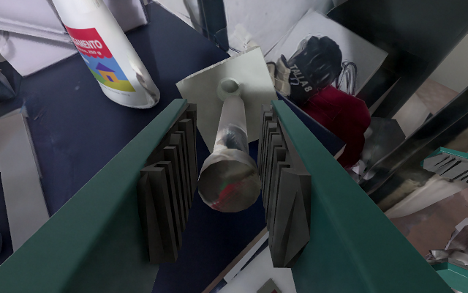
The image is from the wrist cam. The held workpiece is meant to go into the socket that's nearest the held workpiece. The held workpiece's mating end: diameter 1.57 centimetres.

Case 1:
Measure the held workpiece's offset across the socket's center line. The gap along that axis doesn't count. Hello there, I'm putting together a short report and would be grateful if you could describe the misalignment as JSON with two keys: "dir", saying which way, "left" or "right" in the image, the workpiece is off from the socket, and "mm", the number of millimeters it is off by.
{"dir": "right", "mm": 4.1}
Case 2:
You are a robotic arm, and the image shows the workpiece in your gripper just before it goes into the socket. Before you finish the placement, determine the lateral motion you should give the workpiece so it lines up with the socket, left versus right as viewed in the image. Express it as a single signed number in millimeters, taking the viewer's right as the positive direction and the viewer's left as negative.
-4.1 mm
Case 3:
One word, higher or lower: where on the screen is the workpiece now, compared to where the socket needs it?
lower
